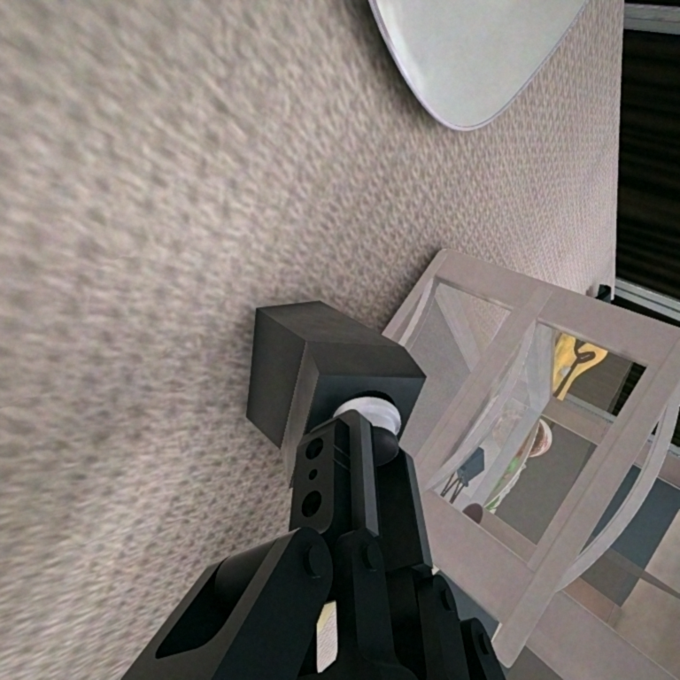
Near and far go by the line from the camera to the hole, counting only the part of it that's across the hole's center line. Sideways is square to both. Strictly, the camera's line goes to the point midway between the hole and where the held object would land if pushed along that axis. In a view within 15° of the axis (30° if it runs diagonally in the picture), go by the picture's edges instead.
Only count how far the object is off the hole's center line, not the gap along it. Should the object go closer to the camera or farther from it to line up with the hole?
Farther
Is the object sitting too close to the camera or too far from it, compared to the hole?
Too close
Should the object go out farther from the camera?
Yes
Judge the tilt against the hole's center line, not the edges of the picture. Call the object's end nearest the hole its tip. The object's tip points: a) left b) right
b
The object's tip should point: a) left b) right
a
